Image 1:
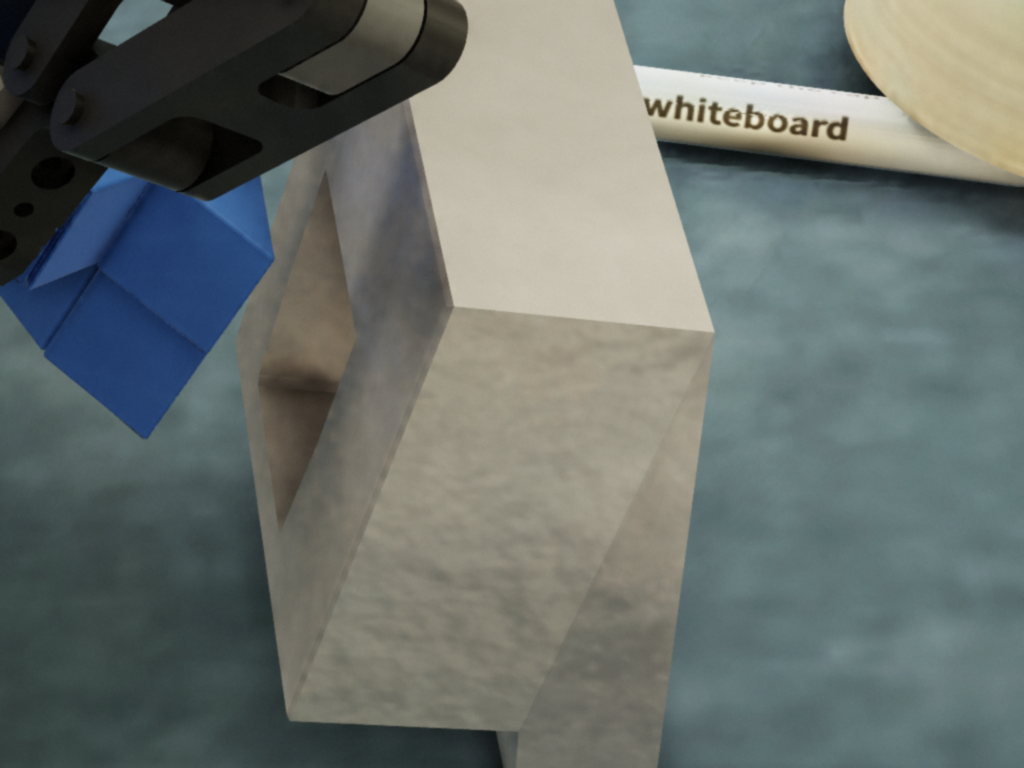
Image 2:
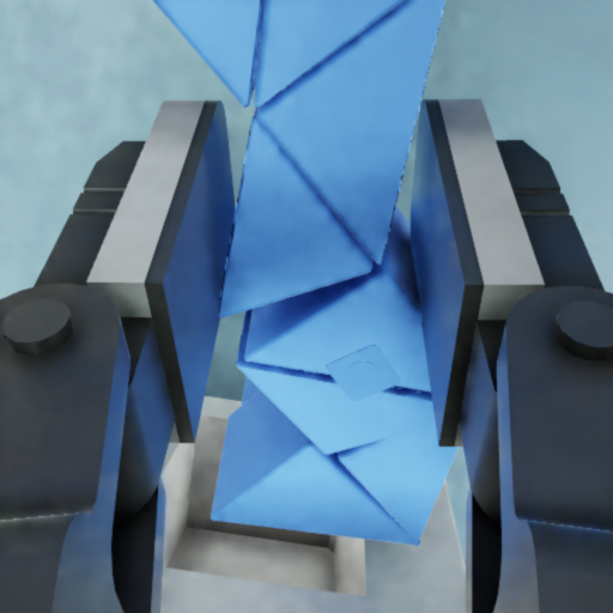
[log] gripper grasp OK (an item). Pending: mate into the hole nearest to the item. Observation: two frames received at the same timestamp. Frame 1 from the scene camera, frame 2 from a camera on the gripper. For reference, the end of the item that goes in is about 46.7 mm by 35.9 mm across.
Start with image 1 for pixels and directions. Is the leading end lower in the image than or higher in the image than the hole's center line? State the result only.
Higher

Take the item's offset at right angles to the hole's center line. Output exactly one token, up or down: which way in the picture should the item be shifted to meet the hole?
down

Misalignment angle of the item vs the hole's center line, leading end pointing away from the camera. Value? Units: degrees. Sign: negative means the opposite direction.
12

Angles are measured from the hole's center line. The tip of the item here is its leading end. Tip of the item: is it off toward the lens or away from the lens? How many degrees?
Away from the lens, 12°

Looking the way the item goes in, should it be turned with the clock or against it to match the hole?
With it

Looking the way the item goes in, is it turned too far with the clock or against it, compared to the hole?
Against it

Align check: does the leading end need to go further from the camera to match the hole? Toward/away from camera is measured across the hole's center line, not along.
No

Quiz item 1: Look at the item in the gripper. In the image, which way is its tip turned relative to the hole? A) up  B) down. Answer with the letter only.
B

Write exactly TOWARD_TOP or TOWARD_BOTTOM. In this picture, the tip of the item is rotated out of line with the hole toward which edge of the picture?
TOWARD_BOTTOM
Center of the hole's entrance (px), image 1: [303, 357]
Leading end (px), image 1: [203, 286]
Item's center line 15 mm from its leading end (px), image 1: [124, 261]
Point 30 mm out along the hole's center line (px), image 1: [129, 341]
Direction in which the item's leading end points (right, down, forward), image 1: [0.82, 0.26, 0.50]
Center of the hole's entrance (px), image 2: [261, 489]
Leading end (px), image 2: [325, 432]
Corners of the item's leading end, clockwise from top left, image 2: [250, 342], [404, 359], [423, 550], [219, 529]
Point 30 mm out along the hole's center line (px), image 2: [281, 352]
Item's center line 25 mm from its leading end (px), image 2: [343, 324]
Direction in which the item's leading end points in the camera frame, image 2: [-0.11, 0.80, 0.59]
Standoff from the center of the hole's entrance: 17 mm
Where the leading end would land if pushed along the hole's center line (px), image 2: [311, 511]
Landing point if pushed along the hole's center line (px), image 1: [302, 296]

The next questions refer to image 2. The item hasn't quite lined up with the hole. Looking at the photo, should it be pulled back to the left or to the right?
It should be pulled back to the left.

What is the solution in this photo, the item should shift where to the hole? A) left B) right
A
